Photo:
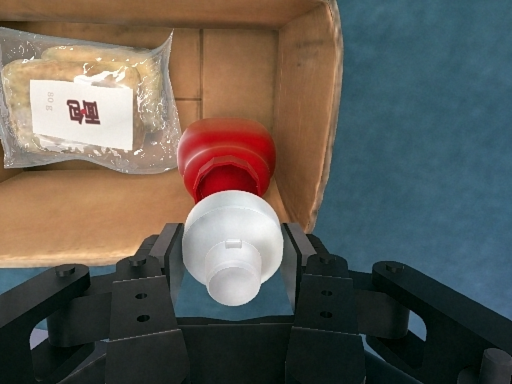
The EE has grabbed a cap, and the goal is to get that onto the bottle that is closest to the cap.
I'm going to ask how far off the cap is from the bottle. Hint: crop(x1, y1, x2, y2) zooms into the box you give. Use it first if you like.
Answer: crop(110, 120, 300, 310)
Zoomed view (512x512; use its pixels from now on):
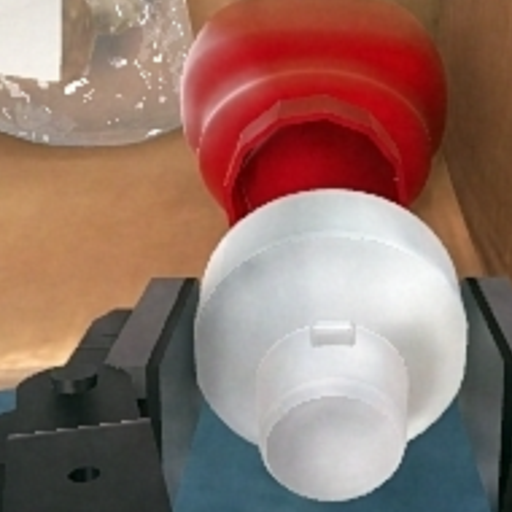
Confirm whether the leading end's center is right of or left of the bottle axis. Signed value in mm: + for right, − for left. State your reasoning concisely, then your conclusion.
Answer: Leading end at (331, 302), bottle at (316, 201)
Gap along the axis ≈ 34.7 mm
Pushed straight on, it lands at (328, 224)
Its miss has a component of 10.9 px right
Scale that way ≈ 5.19 px/mm
Offset = 10.9 / 5.19 = 2.1 mm
=> +2.1
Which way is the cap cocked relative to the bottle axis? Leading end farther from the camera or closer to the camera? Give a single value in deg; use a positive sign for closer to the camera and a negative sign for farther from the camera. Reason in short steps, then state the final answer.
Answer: Leading end at (331, 302)
30 mm back along its center line: (332, 422)
If it were straight, that would be at (334, 400)
The difference has a component of 23.2 px farther from the camera
At about 6.46 px/mm, that's 23.2 / 6.46 = 3.6 mm
Its tail end leans asin(3.6 / 30) = 7° that way, so its leading end points closer to the camera
=> +7
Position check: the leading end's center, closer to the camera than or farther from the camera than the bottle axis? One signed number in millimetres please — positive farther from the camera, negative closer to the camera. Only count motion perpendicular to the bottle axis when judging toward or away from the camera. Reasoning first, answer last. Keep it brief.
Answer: Leading end at (331, 302), bottle at (316, 201)
Gap along the axis ≈ 34.7 mm
Pushed straight on, it lands at (328, 224)
Its miss has a component of 23.6 px farther from the camera
Scale that way ≈ 4.84 px/mm
Offset = 23.6 / 4.84 = 4.9 mm
=> +4.9
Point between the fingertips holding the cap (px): (331, 350)
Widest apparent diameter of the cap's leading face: 257 px
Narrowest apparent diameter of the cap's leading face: 216 px
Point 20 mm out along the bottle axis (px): (316, 240)
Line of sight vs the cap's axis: 33 deg
